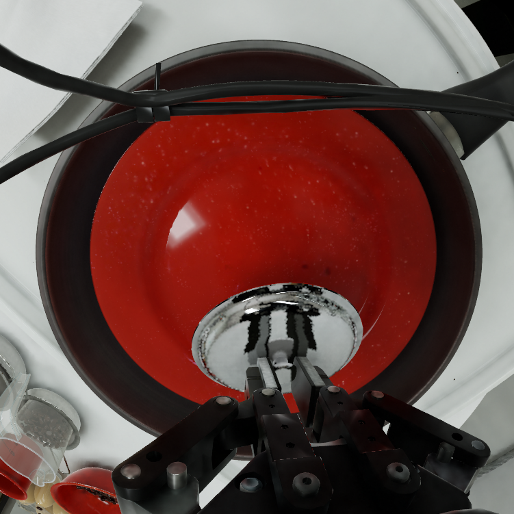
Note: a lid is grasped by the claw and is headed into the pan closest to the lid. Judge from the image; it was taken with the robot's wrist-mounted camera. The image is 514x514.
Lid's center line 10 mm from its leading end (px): (280,363)
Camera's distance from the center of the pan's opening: 19.1 cm
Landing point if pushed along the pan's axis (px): (275,326)
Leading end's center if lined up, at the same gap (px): (272,331)
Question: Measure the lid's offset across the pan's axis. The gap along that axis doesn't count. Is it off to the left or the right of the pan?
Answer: right
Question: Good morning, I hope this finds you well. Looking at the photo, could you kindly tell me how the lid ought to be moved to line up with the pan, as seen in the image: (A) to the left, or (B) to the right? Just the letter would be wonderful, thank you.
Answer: A
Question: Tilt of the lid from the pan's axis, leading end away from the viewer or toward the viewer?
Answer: Toward
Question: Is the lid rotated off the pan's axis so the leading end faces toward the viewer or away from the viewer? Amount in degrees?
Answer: Toward, 18°
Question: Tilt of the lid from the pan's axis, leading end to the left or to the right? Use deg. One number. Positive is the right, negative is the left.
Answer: 0
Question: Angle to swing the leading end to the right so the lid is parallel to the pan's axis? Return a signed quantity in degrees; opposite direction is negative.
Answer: 0
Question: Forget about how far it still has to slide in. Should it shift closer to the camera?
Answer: Yes
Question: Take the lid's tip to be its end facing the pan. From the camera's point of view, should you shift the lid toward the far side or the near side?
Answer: The near side
